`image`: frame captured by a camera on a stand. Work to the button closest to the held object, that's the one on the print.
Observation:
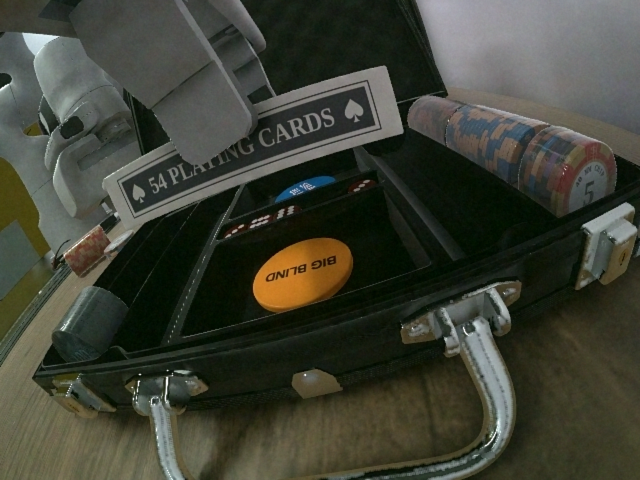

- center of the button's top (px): (299, 268)
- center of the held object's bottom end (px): (262, 162)
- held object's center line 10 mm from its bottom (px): (253, 137)
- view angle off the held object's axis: 84°
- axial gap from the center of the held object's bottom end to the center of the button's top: 52 mm
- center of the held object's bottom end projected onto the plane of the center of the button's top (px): (311, 269)
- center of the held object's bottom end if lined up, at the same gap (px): (251, 165)

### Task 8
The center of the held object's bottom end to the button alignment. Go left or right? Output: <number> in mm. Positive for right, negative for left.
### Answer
-5

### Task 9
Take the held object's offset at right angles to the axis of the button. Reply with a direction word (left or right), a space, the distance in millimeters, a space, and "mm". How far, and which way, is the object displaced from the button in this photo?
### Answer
right 5 mm

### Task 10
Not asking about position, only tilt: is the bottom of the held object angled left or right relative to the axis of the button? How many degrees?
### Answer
left, 3°

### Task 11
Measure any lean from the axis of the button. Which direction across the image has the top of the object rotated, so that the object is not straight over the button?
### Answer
Right

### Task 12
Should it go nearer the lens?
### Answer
No

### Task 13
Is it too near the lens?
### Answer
Yes

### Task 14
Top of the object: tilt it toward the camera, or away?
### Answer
Toward

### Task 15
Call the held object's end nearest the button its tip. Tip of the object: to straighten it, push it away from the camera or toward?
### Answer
Away
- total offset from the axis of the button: 7 mm
